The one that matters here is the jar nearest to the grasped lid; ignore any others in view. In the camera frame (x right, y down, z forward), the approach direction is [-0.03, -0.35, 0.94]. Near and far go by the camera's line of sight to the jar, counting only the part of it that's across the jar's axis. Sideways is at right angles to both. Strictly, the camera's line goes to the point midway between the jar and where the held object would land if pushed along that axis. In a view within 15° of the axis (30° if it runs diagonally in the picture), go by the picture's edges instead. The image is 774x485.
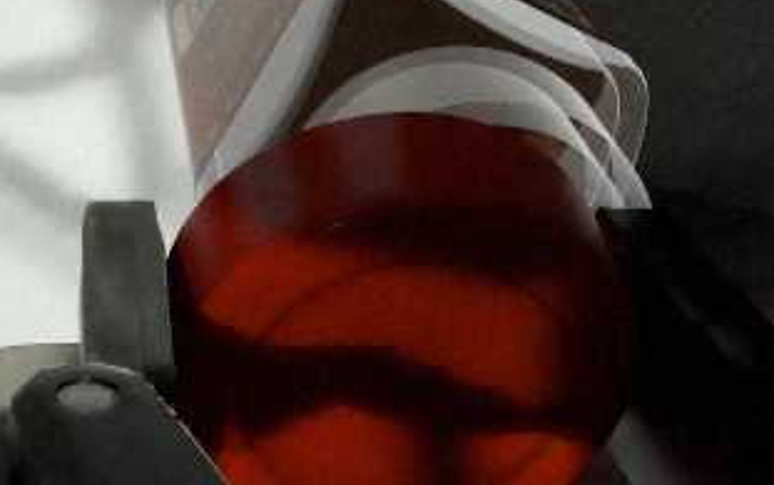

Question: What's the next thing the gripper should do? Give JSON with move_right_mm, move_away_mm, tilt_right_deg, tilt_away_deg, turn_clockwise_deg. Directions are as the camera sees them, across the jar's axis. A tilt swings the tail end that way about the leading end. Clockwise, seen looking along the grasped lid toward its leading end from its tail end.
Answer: {"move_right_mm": 10.0, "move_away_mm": 6.4, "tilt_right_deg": 4, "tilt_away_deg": -9, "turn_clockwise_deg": 0}
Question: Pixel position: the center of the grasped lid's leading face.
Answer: (380, 292)
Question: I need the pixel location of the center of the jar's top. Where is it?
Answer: (477, 268)
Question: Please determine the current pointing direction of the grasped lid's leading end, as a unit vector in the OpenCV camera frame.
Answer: [-0.03, -0.50, 0.86]
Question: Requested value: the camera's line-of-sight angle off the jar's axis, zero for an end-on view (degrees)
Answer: 33 degrees
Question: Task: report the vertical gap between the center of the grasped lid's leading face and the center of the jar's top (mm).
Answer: 8 mm
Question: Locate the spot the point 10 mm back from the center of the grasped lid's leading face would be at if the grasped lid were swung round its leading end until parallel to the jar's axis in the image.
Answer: (399, 348)
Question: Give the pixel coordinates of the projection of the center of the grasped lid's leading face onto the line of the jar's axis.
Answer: (495, 307)
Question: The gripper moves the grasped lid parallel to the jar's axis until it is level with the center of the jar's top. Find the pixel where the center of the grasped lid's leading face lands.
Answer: (366, 254)
